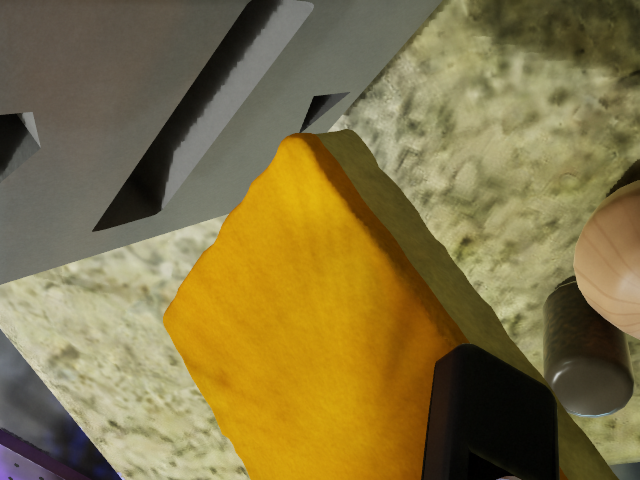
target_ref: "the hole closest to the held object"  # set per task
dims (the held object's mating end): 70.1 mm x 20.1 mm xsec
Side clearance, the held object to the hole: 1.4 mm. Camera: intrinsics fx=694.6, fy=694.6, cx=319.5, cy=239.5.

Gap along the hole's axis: 22.3 mm
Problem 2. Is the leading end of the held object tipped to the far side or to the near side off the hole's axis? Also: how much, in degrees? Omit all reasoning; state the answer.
Far side, 7°
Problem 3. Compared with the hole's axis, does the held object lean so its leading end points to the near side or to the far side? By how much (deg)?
Far side, 7°
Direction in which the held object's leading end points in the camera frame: [-0.55, -0.78, 0.30]
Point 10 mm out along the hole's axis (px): (222, 159)
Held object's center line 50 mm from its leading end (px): (364, 410)
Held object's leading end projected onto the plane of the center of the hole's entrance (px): (188, 152)
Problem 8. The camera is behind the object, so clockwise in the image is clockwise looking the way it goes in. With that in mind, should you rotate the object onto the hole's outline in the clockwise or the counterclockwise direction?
Rotate it in the clockwise direction.
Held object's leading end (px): (243, 225)
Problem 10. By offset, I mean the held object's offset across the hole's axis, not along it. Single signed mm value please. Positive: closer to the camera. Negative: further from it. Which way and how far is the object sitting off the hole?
-9.5
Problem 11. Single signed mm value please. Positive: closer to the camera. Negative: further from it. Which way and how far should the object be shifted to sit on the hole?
9.5
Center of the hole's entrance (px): (196, 125)
